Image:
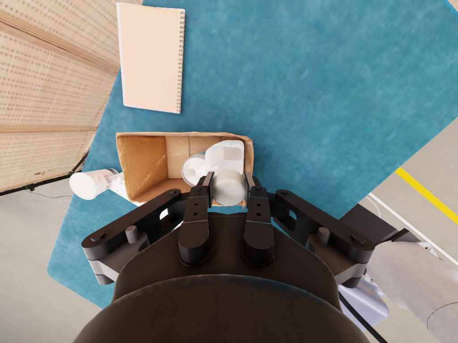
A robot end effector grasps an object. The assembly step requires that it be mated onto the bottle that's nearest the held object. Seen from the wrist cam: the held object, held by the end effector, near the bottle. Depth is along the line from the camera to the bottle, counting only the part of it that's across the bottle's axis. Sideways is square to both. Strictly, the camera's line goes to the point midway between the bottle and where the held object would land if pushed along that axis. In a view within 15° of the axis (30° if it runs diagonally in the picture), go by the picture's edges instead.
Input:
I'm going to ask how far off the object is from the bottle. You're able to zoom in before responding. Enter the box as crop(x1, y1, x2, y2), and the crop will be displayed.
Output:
crop(160, 110, 260, 210)
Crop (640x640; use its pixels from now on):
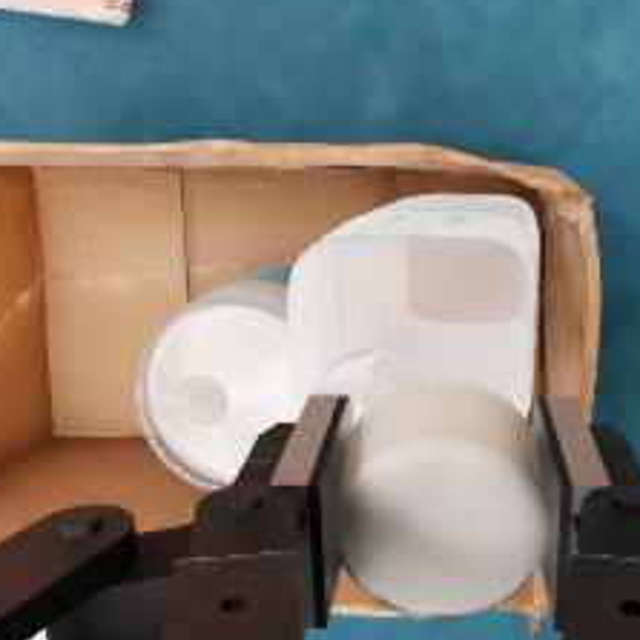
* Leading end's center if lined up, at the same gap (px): [352, 469]
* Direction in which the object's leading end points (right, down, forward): [0.02, -0.43, 0.90]
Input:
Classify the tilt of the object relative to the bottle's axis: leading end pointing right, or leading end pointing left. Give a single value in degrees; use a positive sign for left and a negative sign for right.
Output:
8.7
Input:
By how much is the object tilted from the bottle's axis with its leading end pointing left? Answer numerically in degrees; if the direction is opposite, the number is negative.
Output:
8.7
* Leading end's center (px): [442, 466]
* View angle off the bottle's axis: 22.1°
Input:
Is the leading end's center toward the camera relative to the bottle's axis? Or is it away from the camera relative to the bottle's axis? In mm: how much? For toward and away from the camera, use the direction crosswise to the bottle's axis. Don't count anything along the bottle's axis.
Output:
7 mm toward
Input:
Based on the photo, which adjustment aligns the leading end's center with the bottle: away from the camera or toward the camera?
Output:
Away
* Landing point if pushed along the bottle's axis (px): [451, 440]
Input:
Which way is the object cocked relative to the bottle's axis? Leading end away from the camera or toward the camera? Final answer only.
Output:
Toward
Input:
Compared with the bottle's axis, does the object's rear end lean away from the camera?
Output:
Yes
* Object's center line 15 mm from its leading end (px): [441, 516]
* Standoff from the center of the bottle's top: 14 mm
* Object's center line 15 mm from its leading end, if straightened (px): [431, 502]
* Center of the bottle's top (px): [367, 442]
